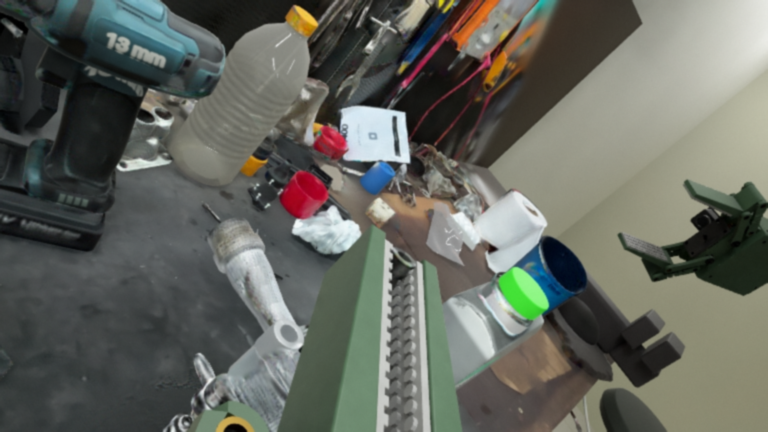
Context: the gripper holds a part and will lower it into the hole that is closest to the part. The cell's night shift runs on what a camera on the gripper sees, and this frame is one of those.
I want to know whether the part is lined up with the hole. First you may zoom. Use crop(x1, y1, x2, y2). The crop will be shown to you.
crop(250, 290, 350, 390)
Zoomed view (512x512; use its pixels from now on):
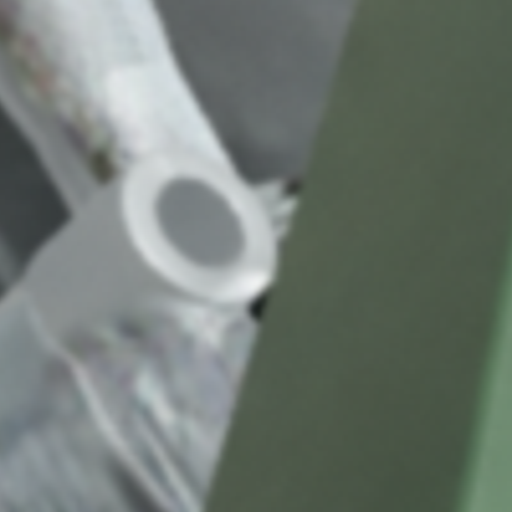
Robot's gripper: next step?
Shift the part 8.2 mm toward the top of the picture and 2.9 mm further from the camera. Then push it straight in.
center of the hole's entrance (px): (201,221)
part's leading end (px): (280,327)
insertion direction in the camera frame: [-0.64, 0.64, 0.42]
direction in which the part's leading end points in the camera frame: [-0.63, 0.66, 0.42]
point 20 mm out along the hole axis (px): (390,39)
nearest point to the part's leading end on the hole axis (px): (215,208)
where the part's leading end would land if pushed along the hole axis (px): (266,340)
